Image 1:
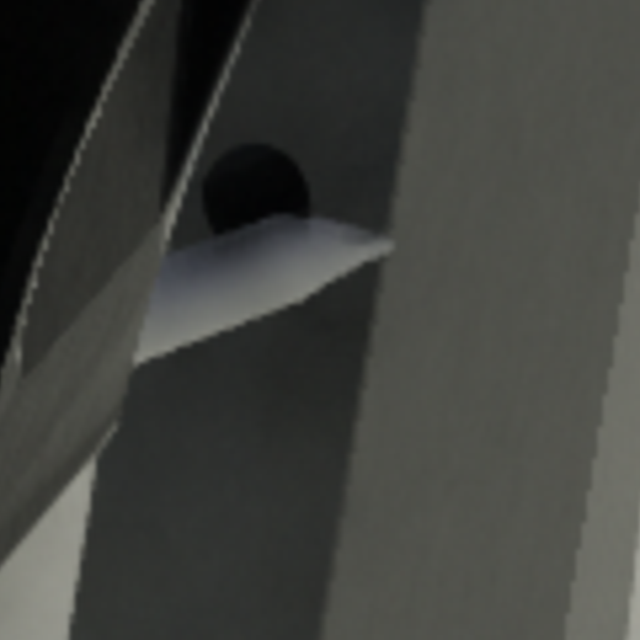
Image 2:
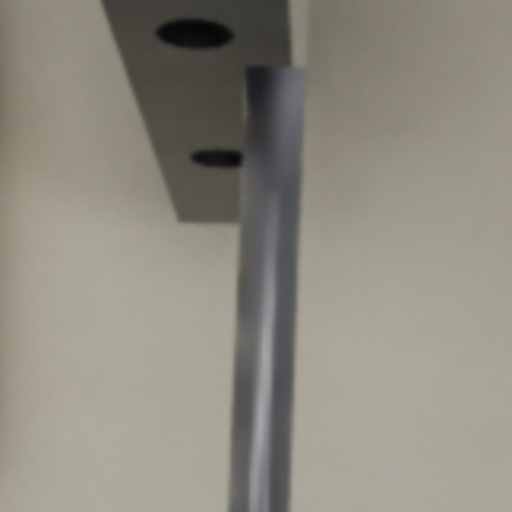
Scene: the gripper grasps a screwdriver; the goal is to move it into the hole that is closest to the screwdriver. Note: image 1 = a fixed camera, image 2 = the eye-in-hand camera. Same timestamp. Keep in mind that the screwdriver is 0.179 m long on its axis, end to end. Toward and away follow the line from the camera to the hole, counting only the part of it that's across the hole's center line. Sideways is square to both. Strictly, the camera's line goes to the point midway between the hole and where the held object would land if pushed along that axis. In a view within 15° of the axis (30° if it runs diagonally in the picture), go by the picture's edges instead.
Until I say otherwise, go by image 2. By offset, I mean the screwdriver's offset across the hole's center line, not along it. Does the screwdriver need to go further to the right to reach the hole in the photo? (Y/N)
N
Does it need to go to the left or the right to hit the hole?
left
